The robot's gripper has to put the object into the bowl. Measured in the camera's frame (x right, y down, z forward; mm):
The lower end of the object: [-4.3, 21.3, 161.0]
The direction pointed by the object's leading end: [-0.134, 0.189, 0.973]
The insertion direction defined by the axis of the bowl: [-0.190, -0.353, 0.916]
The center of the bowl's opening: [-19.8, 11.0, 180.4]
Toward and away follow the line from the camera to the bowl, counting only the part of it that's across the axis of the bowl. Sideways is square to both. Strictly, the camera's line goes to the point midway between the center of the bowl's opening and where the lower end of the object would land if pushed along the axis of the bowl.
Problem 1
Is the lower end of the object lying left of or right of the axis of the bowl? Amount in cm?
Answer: Right, 1.02 cm
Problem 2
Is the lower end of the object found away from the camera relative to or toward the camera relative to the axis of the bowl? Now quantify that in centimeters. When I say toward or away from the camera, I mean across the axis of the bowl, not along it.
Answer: Away, 0.50 cm
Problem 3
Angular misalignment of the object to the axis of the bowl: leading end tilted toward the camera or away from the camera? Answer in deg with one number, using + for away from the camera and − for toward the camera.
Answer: 31
